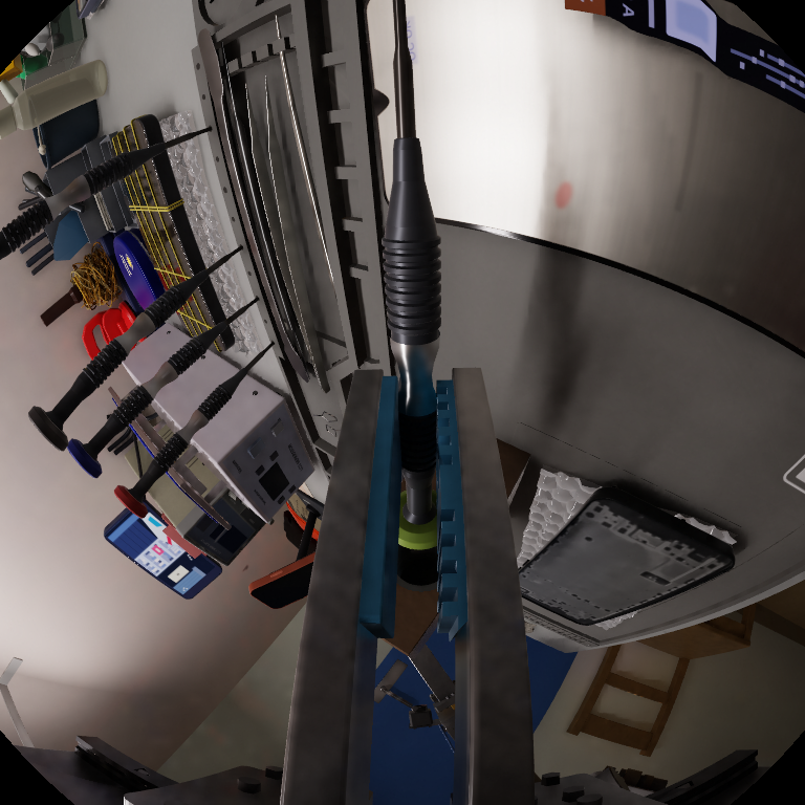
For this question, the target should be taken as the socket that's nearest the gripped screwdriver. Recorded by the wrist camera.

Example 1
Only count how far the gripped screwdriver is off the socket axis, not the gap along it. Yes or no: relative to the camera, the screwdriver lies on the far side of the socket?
Yes
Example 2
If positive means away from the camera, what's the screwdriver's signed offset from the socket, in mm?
+3.6 mm
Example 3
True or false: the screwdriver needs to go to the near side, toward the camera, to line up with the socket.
True
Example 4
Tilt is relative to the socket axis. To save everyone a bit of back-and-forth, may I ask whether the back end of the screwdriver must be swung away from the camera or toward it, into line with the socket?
Toward
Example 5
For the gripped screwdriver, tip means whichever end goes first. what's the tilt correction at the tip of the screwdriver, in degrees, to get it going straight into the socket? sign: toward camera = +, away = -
-11°
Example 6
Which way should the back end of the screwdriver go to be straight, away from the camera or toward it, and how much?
Toward the camera, 11 degrees.
